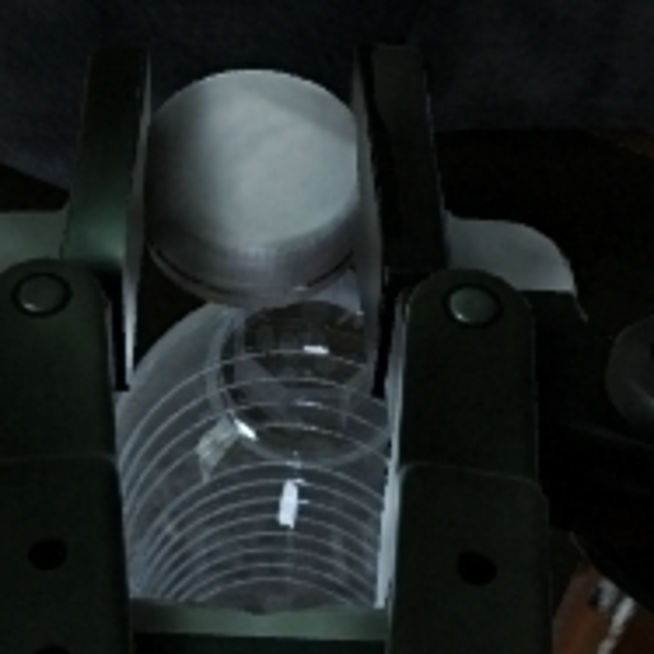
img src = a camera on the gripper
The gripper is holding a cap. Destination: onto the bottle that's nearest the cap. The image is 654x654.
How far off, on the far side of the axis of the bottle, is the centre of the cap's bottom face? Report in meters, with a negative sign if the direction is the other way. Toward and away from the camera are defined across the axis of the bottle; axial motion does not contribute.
0.000
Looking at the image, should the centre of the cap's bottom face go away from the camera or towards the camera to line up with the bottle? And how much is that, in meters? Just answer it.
0.000 m
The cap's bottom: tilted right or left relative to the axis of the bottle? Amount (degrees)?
0°
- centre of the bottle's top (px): (312, 327)
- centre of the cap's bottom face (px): (253, 212)
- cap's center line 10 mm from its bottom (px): (254, 162)
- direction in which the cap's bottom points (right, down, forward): [0.03, 0.64, 0.76]
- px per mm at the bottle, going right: 7.3
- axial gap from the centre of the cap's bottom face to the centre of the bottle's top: 0.026 m
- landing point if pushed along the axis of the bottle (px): (249, 321)
